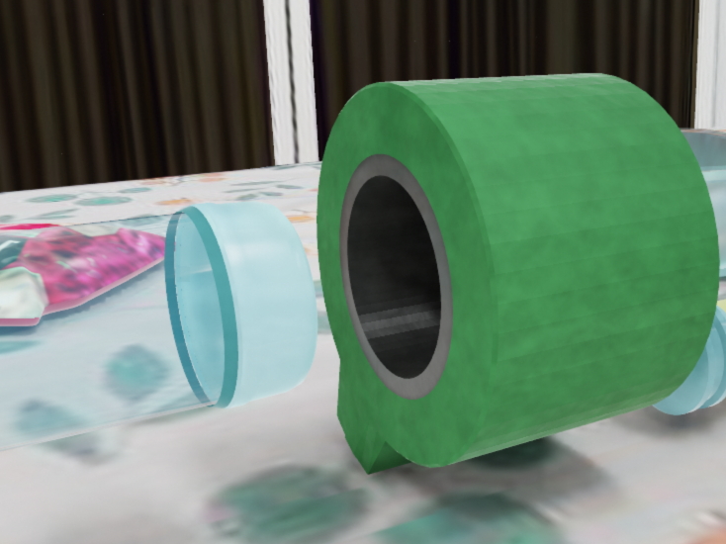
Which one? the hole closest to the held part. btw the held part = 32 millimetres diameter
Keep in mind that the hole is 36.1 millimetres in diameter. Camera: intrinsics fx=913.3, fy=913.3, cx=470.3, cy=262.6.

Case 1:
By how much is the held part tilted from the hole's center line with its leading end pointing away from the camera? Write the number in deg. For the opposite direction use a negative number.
1

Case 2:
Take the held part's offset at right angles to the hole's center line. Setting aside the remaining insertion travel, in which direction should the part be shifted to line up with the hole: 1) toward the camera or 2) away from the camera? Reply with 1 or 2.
2
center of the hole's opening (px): (390, 277)
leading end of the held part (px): (283, 294)
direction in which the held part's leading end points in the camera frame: [0.84, -0.14, 0.52]
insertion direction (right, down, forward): [0.85, -0.14, 0.51]
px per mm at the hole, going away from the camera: 2.4
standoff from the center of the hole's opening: 21 mm
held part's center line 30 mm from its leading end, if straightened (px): (86, 326)
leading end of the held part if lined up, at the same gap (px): (277, 296)
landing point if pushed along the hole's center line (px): (397, 275)
